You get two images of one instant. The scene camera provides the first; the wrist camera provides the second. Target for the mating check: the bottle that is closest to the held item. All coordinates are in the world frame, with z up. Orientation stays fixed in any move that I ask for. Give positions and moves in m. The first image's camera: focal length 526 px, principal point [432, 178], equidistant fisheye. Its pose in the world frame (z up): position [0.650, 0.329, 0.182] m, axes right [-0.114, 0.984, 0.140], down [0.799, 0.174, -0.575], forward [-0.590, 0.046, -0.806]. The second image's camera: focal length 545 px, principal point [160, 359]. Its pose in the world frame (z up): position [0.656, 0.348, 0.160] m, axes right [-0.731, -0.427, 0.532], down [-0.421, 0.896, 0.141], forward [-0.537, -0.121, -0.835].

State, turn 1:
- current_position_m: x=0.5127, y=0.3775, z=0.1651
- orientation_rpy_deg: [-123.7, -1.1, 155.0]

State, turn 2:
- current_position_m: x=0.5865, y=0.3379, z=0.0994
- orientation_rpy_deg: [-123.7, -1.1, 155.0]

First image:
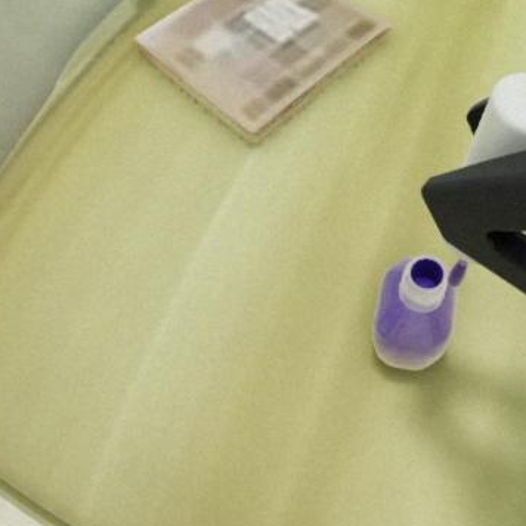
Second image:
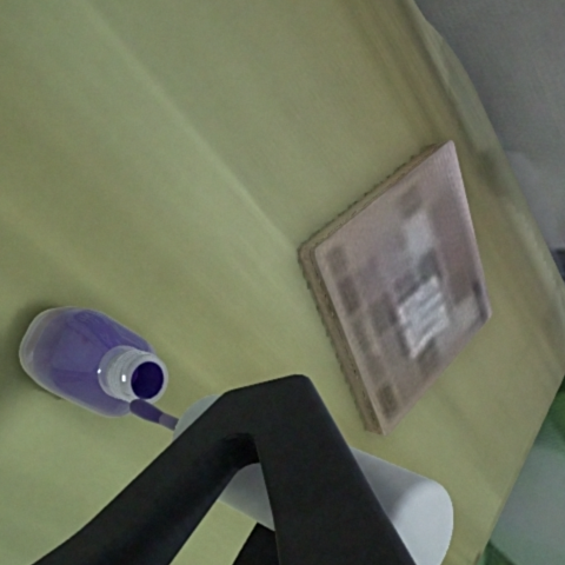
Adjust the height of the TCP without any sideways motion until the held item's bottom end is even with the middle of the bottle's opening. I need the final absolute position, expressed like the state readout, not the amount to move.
x=0.5865, y=0.3379, z=0.0934

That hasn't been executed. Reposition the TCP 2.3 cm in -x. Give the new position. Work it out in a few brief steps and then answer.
Now at x=0.5865, y=0.3379, z=0.0994
Move by x=-0.0230, y=0.0000, z=0.0000
x: 0.5865 - 0.0230 = 0.5635
y: 0.3379 + 0.0000 = 0.3379
z: 0.0994 + 0.0000 = 0.0994
Final answer: x=0.5635, y=0.3379, z=0.0994

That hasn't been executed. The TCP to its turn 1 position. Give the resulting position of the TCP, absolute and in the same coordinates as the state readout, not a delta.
x=0.5127, y=0.3775, z=0.1651
